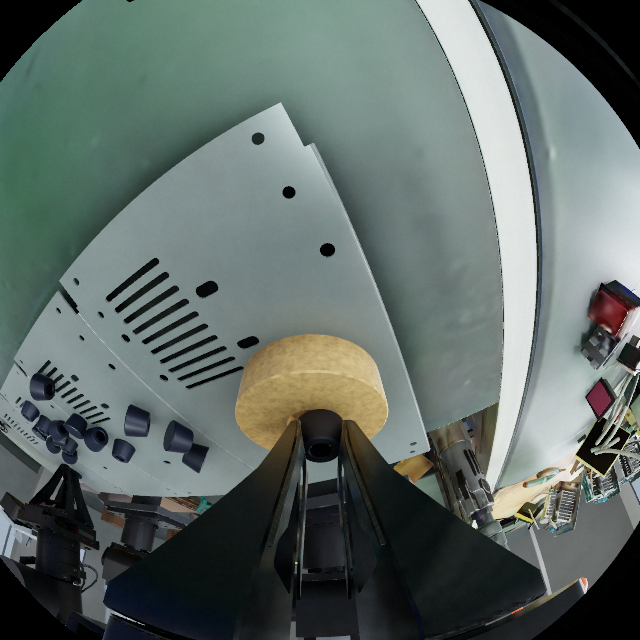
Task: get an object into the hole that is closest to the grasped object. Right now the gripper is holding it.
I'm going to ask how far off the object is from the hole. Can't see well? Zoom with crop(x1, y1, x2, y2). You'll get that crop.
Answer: crop(280, 360, 390, 470)
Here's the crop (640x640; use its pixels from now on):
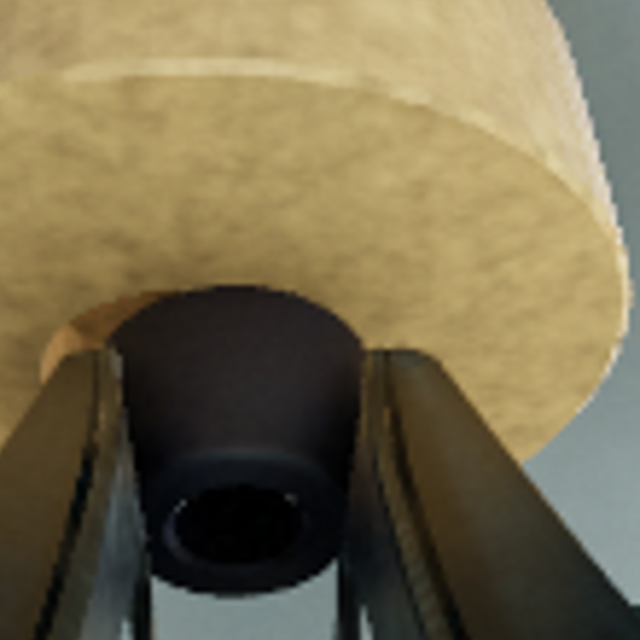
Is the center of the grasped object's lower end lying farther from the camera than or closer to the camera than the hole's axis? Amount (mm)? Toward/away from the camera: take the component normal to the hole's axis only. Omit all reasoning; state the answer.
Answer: closer, 3.0 mm
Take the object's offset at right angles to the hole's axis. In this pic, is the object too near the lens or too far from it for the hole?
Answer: Too near
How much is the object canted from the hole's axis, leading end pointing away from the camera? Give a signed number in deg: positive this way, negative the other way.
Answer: 13
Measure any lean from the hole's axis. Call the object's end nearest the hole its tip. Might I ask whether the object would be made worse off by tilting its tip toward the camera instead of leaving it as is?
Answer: No
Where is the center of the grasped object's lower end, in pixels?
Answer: x=231, y=384
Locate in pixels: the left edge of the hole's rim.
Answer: x=40, y=376
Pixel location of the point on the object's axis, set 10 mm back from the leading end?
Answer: x=236, y=498
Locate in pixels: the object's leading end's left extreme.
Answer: x=89, y=388
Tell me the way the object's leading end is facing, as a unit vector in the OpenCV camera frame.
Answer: [-0.03, -0.38, 0.92]
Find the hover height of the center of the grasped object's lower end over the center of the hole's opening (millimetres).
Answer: 3.1 mm
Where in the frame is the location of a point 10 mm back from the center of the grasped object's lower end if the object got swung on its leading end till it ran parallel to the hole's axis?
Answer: x=239, y=518
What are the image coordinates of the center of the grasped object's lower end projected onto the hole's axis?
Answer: x=187, y=410
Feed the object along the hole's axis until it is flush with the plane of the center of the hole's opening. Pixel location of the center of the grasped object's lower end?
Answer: x=229, y=346
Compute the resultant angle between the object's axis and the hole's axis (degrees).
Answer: 13 degrees
